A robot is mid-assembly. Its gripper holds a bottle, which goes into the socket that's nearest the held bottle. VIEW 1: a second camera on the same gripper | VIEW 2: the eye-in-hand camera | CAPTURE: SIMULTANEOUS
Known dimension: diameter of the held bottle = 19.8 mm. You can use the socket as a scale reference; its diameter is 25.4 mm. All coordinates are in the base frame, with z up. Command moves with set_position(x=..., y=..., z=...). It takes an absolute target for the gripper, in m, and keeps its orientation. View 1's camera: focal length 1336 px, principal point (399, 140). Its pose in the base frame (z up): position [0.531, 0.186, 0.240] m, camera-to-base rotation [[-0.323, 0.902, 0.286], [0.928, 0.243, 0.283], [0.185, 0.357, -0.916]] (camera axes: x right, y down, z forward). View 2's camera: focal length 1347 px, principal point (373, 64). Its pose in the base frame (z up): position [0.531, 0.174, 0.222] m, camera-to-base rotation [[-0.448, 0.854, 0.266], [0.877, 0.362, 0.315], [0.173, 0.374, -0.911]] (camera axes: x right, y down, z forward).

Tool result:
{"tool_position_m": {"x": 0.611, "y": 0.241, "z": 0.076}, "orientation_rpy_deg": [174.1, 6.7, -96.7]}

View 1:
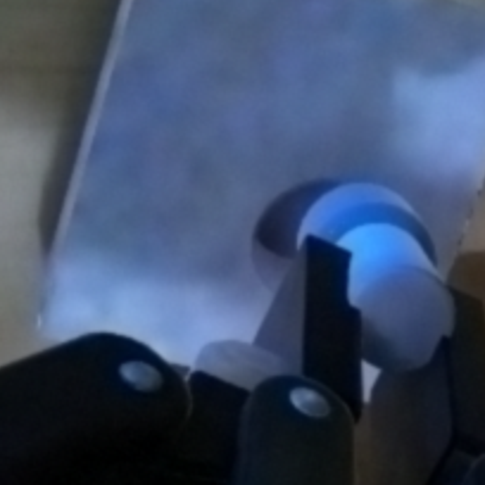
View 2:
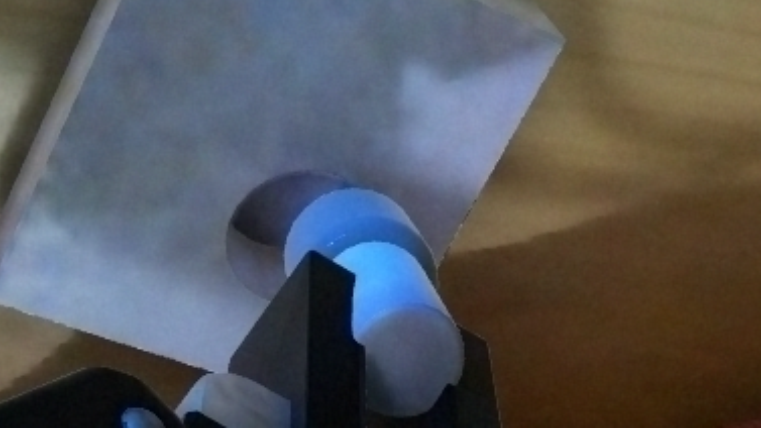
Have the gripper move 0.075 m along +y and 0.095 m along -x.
set_position(x=0.516, y=0.316, z=0.076)
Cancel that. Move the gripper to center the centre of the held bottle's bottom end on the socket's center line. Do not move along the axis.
set_position(x=0.623, y=0.242, z=0.076)
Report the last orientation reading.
[174.1, 6.7, -96.7]
